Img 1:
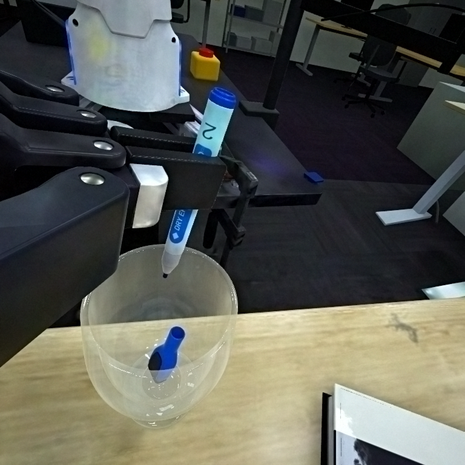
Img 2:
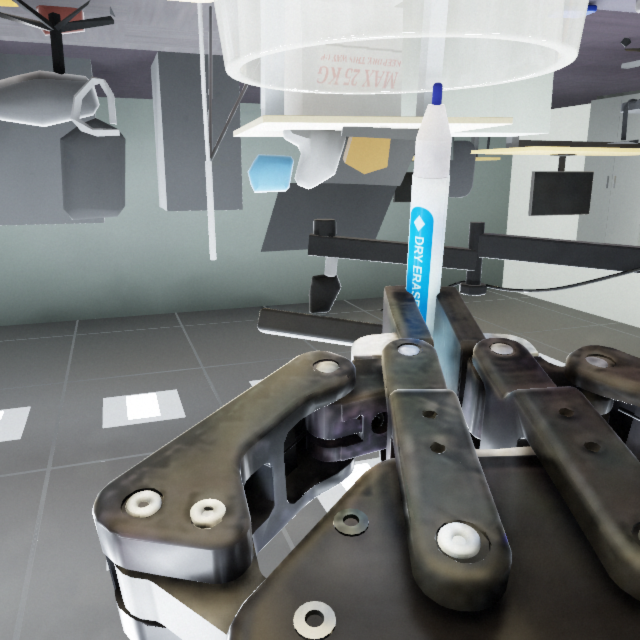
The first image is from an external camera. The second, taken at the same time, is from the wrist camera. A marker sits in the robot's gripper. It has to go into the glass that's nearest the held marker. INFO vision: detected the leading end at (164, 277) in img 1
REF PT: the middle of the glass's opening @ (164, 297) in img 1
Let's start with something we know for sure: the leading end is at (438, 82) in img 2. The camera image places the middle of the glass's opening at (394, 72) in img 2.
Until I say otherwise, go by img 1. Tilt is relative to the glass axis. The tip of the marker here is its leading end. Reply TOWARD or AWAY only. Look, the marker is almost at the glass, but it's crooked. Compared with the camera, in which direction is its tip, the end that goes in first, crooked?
TOWARD
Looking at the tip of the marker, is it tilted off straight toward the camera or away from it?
Toward
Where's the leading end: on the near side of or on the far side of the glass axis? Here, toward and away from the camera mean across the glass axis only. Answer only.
far side
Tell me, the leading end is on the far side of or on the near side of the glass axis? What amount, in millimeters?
11.7 mm to the far side
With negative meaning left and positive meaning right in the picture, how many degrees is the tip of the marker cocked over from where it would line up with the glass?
-11°
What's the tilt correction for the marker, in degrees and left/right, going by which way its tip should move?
11° right
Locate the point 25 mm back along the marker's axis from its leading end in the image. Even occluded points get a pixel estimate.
(175, 244)
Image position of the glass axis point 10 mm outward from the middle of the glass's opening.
(165, 286)
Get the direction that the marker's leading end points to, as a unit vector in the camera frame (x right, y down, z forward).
[-0.36, 0.75, 0.56]
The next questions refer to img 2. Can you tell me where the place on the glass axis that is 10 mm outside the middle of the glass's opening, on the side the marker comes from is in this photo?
(394, 118)
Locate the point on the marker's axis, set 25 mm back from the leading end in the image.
(430, 186)
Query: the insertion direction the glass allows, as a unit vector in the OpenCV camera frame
[-0.02, -0.97, -0.25]
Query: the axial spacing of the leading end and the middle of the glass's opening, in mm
1.7
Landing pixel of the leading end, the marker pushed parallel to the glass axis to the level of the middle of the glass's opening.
(438, 74)
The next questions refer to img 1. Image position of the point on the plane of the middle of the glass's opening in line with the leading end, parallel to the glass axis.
(164, 279)
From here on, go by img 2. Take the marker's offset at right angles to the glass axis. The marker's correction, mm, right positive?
-10.2 mm
